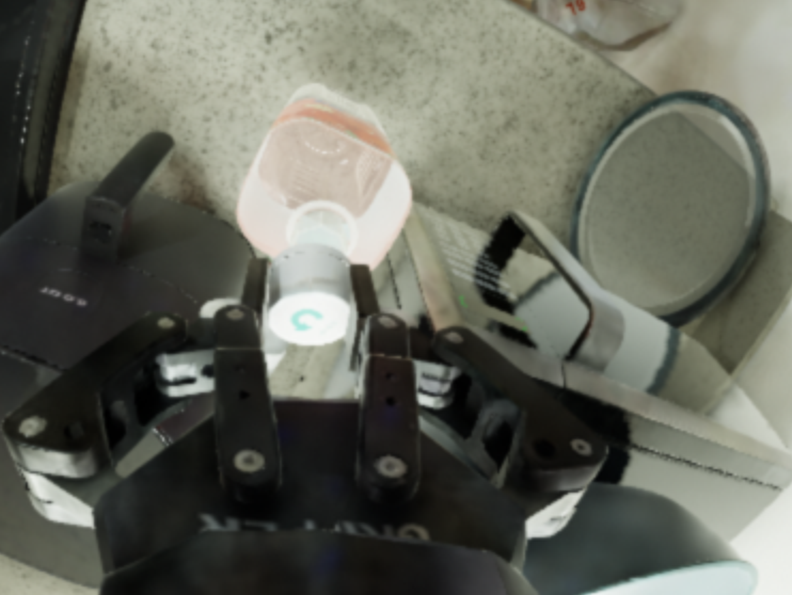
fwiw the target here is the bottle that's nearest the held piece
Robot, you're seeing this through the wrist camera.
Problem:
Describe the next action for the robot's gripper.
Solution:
Tilt the held piece's tail end 3° to the left and 19° nearer to the camera, pivoting on its leading end. Shift the held piece 2 mm to the right and 3 mm further from the camera. Then guide it straight on.

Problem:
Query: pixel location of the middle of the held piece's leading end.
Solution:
x=311, y=273

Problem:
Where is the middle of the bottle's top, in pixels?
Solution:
x=317, y=252

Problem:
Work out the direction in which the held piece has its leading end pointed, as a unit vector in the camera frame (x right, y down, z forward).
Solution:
[0.01, -0.76, 0.65]

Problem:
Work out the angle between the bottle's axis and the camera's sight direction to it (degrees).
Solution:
24

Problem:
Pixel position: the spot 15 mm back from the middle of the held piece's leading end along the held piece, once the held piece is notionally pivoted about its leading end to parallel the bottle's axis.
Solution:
x=310, y=292
